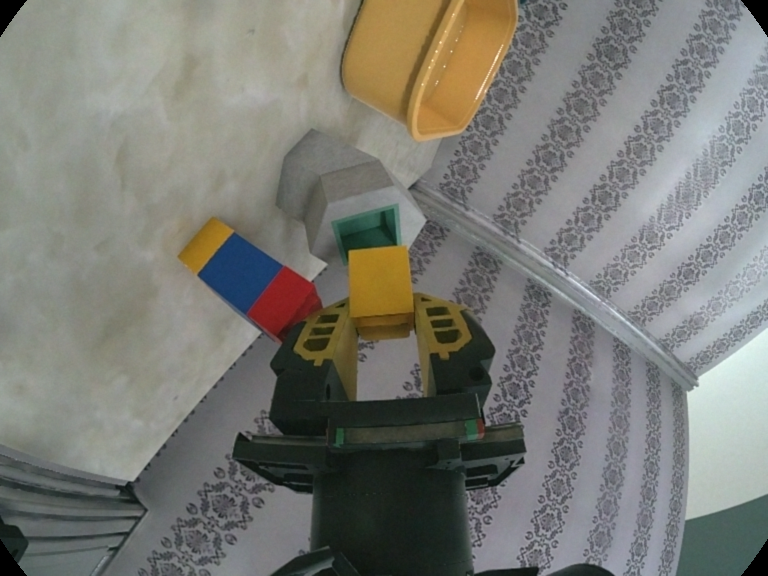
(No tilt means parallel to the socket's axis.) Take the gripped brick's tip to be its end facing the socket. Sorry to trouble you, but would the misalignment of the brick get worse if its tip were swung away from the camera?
No
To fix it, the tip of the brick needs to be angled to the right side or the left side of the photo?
It needs to be angled to the left side.
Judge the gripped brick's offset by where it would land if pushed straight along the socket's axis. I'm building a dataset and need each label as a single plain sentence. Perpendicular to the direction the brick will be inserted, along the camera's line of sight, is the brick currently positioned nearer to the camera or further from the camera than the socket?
It is positioned nearer to the camera.
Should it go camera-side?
No.
